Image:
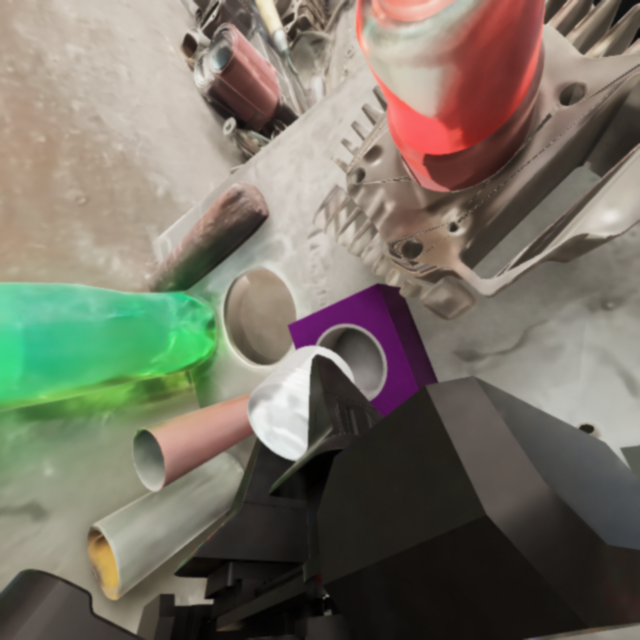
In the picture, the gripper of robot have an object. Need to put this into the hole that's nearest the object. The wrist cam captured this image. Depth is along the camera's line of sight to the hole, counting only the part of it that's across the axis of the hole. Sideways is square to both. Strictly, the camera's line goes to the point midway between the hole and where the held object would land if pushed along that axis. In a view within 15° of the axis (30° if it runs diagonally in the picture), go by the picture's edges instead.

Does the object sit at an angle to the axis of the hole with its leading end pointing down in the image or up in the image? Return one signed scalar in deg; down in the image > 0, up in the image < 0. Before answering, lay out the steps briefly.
Leading end at [318, 379]
30 mm back along its center line: [297, 409]
If it were straight, that would be at [288, 392]
The difference has a component of 18.9 px down in the image
At about 2.02 px/mm, that's 18.9 / 2.02 = 9.4 mm
Its back end leans asin(9.4 / 30) = 18° that way, so its leading end points up in the image
Answer: -18

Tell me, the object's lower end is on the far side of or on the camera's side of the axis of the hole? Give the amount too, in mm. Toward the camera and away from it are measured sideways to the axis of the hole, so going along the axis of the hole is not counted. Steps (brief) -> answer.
Leading end at [318, 379], hole at [347, 364]
Gap along the axis ≈ 13.6 mm
Pushed straight in, it lands at [330, 374]
Its miss has a component of 19.7 px away from the camera
Scale that way ≈ 1.37 px/mm
Offset = 19.7 / 1.37 = 14.4 mm
Answer: Far side, 14.4 mm

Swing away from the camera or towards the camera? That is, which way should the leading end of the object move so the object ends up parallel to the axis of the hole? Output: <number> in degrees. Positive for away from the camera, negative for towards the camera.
-1

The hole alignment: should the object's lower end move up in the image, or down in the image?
Up

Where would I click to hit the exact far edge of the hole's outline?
[318, 376]

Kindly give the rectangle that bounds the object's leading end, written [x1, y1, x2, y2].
[285, 344, 355, 411]

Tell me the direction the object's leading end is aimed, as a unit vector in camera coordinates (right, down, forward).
[0.36, -0.33, 0.88]

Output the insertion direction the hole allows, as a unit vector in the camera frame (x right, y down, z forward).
[0.52, -0.05, 0.85]
